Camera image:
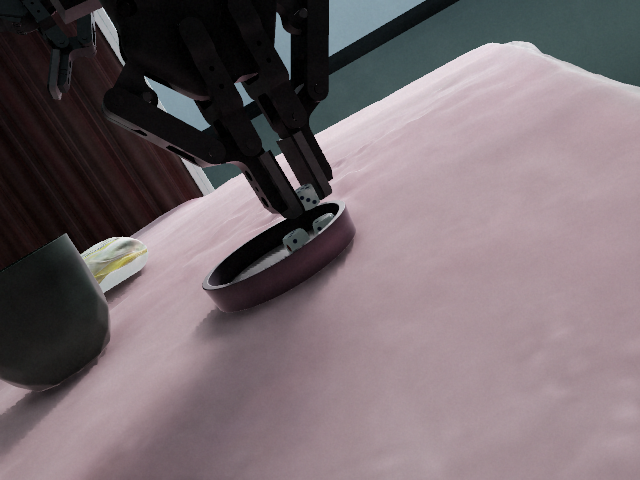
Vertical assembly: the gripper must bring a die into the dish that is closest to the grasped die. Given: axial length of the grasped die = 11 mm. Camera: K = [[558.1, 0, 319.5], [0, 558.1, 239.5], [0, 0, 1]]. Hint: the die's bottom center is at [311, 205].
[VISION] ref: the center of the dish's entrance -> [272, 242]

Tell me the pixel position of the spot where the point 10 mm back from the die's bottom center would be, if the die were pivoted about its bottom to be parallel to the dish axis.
[301, 189]
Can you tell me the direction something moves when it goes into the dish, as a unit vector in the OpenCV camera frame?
[0.48, 0.84, 0.25]
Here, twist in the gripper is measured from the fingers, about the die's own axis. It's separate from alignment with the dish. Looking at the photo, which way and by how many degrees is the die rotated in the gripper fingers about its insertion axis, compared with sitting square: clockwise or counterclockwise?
clockwise, 20°
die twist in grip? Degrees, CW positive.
+20°
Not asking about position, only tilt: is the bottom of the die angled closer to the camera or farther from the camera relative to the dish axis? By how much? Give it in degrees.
8° farther
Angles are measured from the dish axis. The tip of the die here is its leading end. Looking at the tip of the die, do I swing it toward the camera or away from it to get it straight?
Toward
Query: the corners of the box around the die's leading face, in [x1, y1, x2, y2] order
[300, 198, 321, 213]
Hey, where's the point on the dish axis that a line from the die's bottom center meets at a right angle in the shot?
[269, 236]
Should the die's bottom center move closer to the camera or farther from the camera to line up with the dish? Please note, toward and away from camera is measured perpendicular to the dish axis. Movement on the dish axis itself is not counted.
closer
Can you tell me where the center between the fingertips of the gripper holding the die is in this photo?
[301, 193]
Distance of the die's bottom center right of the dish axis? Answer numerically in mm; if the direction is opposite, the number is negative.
27
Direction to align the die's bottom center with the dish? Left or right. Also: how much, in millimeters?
27 mm left
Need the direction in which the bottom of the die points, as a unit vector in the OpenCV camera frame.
[0.43, 0.82, 0.38]
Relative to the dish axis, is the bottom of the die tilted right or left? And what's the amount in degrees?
2° left
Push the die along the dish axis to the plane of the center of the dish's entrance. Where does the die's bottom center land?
[314, 211]
